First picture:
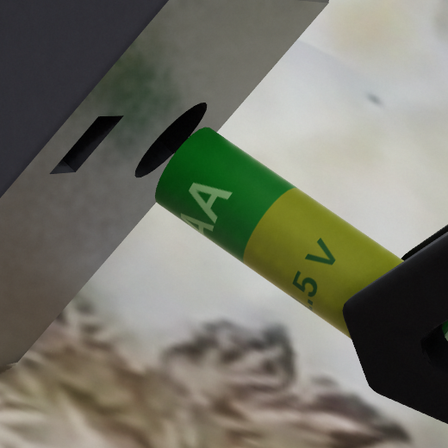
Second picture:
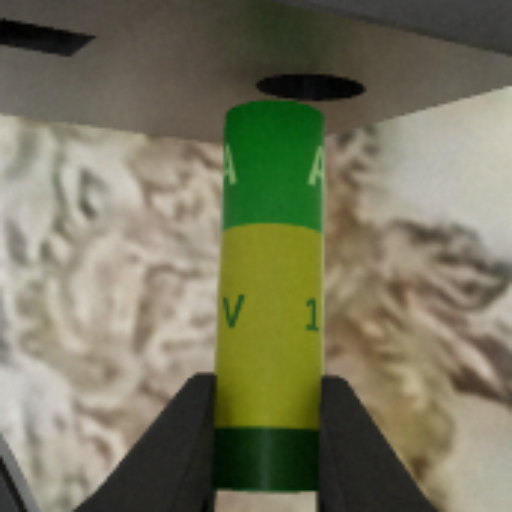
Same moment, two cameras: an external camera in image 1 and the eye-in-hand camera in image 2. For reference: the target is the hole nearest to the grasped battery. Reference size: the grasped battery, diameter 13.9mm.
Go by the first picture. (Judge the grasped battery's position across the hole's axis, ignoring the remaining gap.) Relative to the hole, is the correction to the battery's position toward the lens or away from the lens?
Away from the lens
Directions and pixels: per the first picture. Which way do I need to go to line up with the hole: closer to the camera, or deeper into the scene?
Deeper into the scene.
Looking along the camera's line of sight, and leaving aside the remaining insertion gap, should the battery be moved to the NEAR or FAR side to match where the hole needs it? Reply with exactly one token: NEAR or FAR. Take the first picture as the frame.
FAR
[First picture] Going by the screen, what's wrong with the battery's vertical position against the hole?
It's low
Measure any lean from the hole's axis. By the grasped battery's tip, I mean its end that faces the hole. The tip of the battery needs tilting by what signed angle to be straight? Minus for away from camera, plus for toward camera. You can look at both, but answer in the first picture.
+7°
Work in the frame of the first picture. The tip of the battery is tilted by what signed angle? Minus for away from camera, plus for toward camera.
-7°
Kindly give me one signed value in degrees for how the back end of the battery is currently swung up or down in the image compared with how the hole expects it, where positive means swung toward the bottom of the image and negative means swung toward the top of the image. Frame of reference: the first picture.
-9°
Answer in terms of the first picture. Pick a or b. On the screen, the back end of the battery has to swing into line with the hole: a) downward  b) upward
a
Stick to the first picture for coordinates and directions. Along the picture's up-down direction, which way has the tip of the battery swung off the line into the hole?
Downward
